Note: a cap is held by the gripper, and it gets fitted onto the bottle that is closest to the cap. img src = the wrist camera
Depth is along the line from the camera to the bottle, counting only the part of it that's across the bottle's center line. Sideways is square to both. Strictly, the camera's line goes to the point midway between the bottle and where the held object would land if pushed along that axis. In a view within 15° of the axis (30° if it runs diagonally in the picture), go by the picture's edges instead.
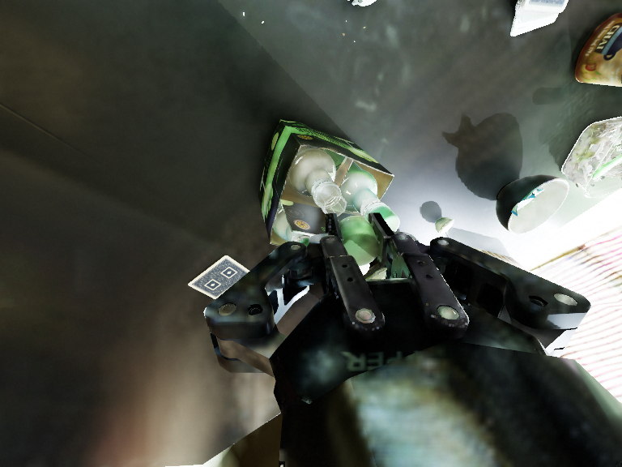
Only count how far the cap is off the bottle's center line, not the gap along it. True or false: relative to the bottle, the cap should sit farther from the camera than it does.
True

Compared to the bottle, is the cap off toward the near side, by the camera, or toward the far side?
Toward the near side, 2 mm.

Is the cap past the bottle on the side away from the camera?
No

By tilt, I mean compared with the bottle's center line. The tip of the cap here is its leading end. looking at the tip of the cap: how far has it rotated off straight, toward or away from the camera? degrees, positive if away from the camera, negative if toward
+13°

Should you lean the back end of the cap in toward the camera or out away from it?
away

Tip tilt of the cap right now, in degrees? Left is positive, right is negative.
-9°
